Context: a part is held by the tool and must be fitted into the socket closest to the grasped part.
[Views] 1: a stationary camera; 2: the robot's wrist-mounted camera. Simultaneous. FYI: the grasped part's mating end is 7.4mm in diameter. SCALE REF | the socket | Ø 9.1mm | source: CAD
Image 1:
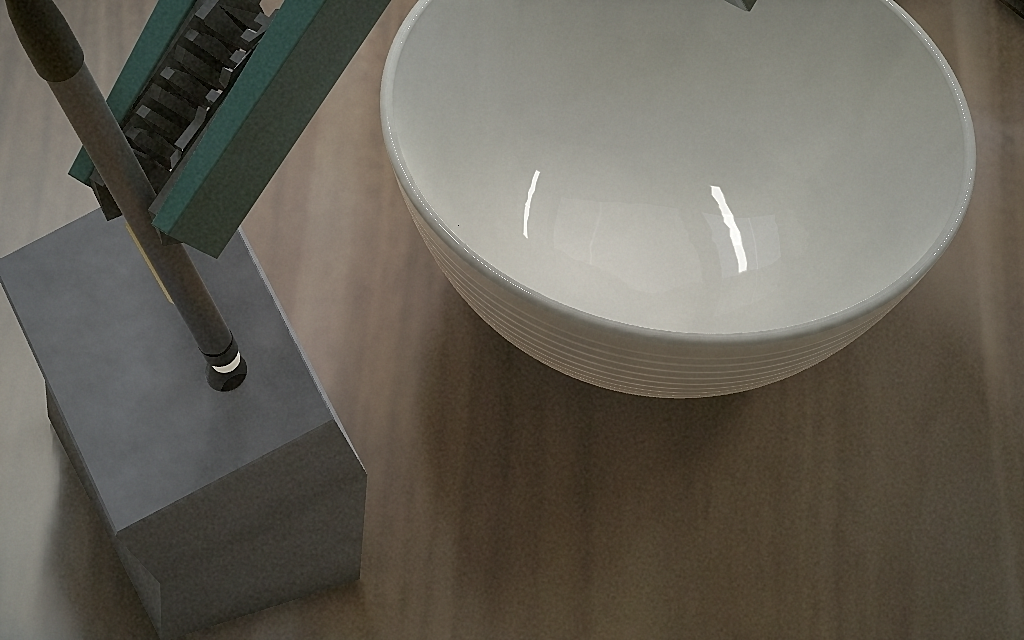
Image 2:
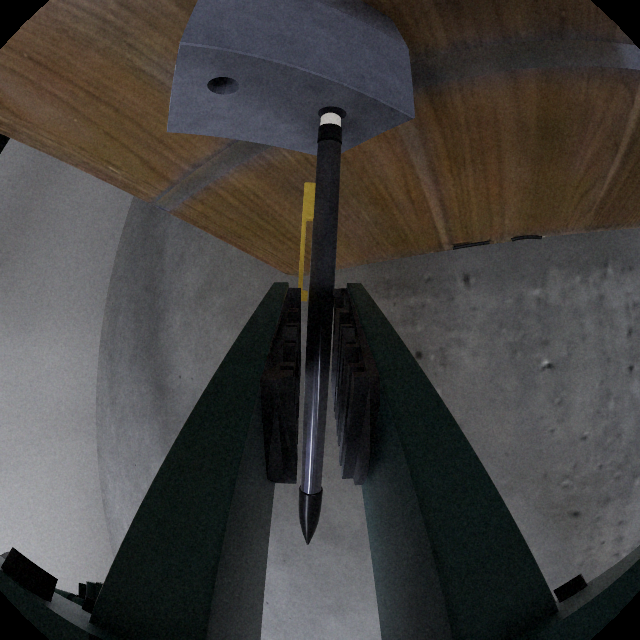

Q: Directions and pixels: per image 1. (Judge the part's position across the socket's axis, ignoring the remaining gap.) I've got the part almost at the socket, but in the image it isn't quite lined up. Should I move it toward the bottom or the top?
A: bottom
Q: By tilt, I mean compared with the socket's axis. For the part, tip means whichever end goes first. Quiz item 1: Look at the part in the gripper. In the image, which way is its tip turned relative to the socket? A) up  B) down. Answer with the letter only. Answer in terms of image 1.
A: B
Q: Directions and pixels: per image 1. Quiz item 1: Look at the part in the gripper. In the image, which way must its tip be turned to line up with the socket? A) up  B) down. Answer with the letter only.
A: A
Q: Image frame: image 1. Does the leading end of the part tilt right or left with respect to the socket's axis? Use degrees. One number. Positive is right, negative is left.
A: -1
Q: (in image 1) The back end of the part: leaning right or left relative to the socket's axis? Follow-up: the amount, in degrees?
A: Right, 1°
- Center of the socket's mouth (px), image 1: (226, 371)
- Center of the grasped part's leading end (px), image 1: (226, 360)
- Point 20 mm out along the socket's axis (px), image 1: (201, 335)
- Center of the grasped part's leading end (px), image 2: (331, 116)
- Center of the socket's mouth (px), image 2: (332, 113)
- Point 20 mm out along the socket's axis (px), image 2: (329, 168)
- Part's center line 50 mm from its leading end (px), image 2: (322, 272)
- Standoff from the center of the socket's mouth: 2.2 mm
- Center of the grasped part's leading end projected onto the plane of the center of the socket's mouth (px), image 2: (331, 111)
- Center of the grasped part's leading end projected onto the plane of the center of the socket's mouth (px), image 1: (229, 364)
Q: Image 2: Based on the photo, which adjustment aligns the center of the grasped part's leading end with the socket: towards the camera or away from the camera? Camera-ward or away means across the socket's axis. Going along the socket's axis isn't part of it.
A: Away
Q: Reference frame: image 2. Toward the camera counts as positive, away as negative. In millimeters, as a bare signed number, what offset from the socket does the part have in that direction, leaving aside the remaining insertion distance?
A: 1.6
